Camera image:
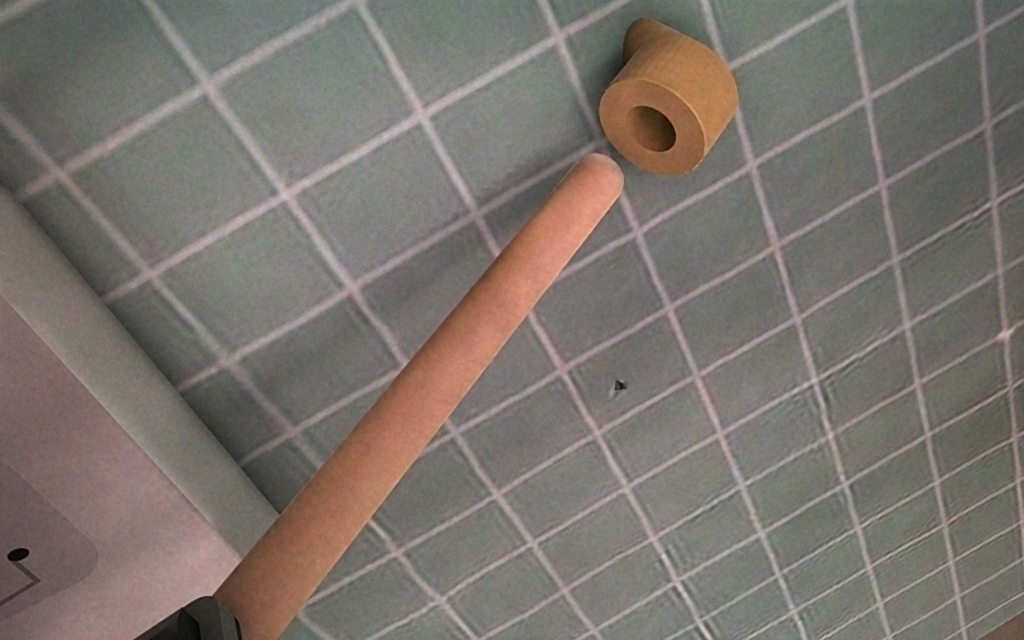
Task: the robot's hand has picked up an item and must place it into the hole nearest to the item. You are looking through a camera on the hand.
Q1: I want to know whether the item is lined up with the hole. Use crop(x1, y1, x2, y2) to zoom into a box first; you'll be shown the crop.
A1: crop(440, 40, 740, 340)
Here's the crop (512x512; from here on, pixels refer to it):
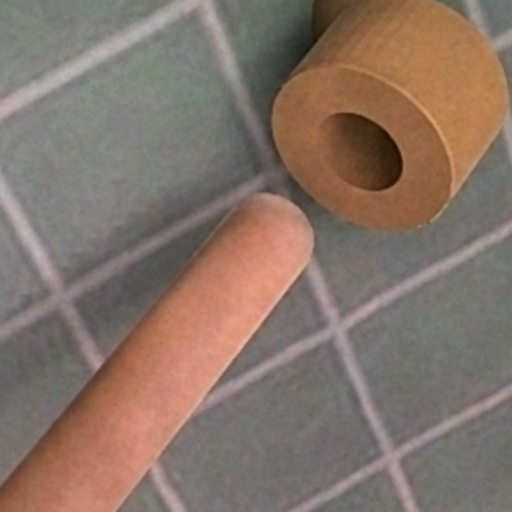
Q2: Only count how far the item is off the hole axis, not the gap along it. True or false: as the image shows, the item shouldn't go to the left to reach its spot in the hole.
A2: True
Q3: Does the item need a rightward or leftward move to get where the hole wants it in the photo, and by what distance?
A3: Rightward, 3.2 mm
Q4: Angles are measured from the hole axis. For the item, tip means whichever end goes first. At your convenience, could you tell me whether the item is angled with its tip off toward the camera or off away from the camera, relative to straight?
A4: Away
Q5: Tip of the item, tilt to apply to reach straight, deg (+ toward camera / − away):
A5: 5.5°
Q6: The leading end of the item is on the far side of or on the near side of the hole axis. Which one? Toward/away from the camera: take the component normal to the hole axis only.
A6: Far side
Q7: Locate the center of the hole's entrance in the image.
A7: (359, 152)
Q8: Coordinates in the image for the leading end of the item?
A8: (281, 221)
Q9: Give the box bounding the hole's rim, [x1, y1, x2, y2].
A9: [316, 112, 402, 190]
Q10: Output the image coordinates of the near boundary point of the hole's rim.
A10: (380, 125)
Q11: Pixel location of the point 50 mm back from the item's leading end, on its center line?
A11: (125, 416)
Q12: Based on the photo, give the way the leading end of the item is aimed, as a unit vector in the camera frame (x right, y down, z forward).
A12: [0.52, -0.67, 0.52]
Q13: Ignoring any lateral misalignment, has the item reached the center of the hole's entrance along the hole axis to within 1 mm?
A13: No
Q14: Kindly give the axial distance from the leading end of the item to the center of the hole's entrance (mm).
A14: 15.1 mm
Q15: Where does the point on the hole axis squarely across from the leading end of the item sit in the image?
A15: (315, 210)
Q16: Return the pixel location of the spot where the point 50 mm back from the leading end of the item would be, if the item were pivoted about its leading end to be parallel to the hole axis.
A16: (118, 431)
